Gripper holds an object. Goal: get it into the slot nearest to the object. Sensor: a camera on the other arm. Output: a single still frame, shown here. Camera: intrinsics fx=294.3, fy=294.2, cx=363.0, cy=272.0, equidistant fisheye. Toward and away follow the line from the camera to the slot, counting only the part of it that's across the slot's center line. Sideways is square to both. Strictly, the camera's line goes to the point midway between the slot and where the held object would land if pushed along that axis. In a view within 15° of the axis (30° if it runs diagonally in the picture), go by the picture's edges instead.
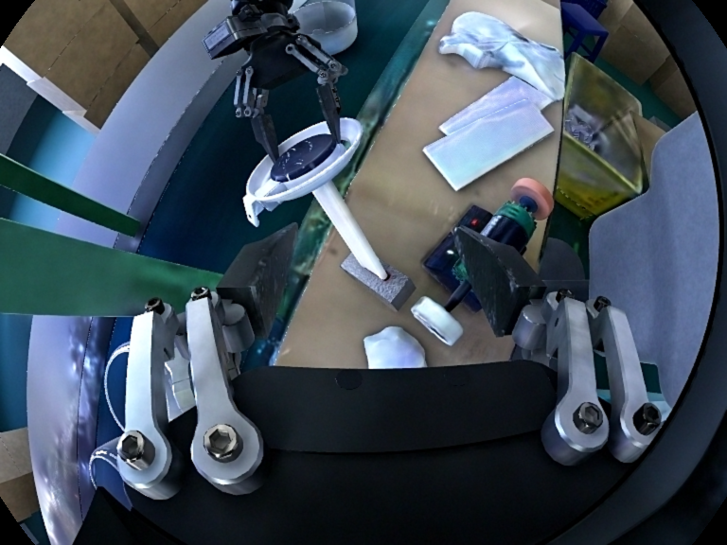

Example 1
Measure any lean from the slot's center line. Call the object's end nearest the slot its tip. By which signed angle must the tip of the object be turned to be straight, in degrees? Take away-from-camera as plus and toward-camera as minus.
+5°

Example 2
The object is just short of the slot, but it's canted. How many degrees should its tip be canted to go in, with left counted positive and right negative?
-5°

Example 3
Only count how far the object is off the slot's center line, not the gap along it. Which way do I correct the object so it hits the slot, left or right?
right

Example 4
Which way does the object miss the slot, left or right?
left

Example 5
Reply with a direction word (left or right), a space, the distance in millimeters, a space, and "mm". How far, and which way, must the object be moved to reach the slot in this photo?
right 2.4 mm
